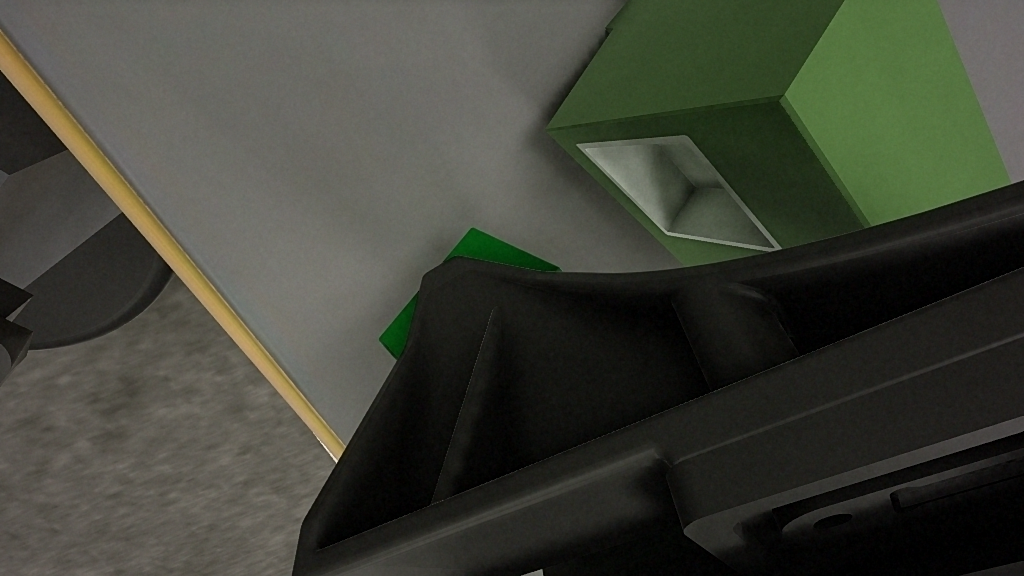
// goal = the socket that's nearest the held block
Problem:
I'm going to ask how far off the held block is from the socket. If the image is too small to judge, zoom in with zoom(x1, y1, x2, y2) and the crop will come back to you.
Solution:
zoom(390, 0, 890, 500)
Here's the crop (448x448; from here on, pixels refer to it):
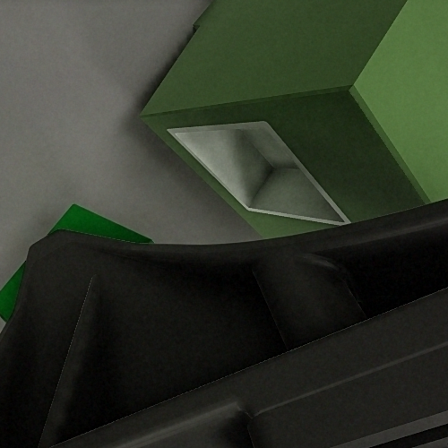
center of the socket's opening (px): (254, 175)
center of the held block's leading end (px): (143, 257)
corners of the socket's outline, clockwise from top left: (173, 133), (264, 127), (345, 222), (248, 207)
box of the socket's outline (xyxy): [173, 127, 345, 222]
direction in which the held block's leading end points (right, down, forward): [0.62, -0.77, 0.13]
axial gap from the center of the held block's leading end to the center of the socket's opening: 37.0 mm
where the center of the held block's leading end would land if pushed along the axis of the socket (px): (210, 156)

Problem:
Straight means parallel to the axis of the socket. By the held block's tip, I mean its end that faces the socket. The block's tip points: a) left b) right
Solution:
b

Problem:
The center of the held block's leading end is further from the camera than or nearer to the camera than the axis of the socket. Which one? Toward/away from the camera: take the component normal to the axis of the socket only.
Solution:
further

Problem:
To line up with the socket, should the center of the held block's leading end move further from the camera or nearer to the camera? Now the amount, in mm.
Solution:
nearer, 5.5 mm

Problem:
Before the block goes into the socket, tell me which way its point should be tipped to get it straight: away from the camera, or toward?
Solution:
Toward

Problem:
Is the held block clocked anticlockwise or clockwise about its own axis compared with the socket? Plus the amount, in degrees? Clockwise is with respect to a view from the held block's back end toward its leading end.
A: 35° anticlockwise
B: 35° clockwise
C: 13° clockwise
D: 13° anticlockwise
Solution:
C

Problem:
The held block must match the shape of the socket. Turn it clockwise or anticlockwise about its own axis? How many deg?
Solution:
anticlockwise, 13°
